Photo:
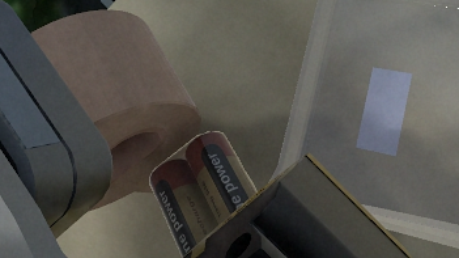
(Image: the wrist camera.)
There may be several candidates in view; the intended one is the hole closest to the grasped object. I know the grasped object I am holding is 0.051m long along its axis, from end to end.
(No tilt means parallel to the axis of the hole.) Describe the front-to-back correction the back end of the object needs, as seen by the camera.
Leaning away from the camera
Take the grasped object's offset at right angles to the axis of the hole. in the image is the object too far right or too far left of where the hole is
too far right
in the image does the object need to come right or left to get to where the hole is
left
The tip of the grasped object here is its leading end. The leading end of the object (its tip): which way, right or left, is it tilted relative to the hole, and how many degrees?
Right, 2.8°
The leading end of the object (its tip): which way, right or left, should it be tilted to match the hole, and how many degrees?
Left, 2.8°
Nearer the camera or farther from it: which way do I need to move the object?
Nearer the camera.
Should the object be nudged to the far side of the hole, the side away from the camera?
No
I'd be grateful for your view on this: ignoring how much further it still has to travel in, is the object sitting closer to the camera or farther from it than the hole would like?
farther
